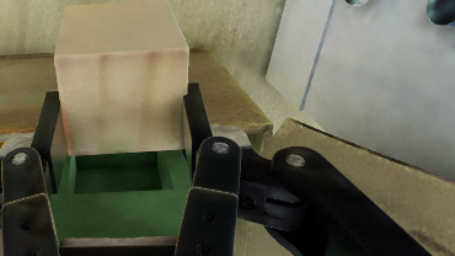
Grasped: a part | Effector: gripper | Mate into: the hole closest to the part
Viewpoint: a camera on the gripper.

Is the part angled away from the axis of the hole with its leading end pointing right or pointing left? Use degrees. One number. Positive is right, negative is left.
1
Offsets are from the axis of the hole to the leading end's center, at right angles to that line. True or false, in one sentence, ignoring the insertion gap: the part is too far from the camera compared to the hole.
False, it is not too far from the camera.
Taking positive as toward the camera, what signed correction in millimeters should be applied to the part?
-11.7 mm
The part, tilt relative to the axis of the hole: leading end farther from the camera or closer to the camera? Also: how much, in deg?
Farther, 8 degrees
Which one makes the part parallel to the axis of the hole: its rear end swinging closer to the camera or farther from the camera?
Farther
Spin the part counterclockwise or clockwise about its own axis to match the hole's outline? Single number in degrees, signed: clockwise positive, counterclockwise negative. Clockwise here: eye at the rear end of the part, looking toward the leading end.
0
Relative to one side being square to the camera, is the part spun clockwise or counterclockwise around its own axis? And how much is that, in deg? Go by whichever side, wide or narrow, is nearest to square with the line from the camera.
Counterclockwise, 1 degree
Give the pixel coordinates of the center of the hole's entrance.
(117, 159)
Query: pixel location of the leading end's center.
(122, 116)
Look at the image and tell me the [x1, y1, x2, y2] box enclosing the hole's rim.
[66, 131, 173, 194]
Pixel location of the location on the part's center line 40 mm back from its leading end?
(118, 37)
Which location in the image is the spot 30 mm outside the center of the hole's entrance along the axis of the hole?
(116, 106)
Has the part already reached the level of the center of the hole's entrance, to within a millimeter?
No
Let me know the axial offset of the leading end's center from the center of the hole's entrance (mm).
30.7 mm
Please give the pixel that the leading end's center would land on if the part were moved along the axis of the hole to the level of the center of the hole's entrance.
(124, 172)
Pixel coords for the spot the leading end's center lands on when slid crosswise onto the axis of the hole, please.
(116, 105)
